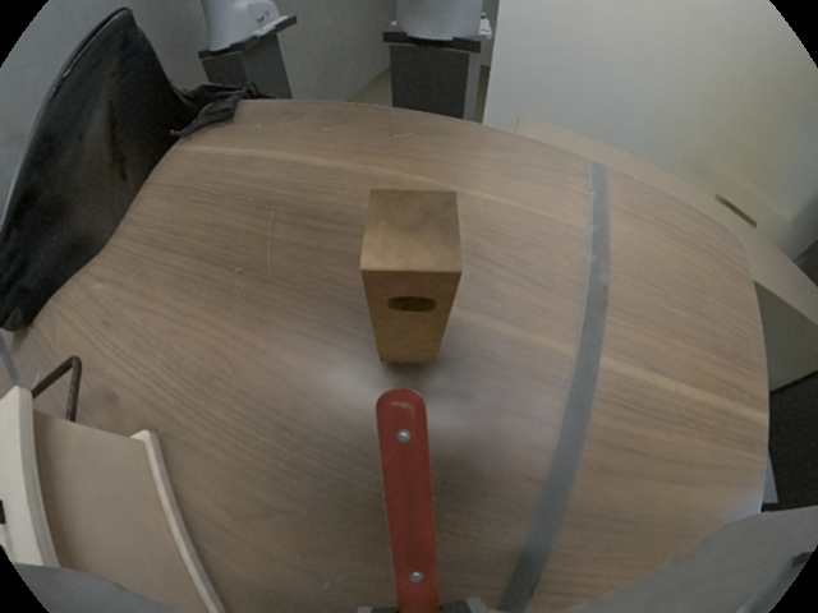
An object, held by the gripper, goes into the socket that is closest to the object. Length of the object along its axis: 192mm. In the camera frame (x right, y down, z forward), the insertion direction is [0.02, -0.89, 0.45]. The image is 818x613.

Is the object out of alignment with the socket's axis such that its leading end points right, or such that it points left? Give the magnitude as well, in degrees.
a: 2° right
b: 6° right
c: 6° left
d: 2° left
c
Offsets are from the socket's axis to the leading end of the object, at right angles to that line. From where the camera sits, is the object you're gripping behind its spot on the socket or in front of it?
Behind
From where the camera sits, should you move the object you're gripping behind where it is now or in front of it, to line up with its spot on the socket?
In front
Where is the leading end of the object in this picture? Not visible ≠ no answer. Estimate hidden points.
(399,389)
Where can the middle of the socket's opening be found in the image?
(411,304)
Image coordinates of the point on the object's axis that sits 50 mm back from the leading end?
(411,531)
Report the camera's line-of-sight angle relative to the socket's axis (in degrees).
63°
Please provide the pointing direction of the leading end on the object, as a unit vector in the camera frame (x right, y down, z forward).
[-0.08, -0.90, 0.43]
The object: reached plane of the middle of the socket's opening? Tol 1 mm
No
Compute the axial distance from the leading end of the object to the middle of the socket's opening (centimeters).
3.03 cm
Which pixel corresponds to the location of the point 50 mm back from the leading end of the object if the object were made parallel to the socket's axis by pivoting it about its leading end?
(395,532)
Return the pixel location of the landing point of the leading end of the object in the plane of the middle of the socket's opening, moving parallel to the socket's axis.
(401,310)
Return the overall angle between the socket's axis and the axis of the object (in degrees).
6°
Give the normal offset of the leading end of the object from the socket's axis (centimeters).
0.69 cm
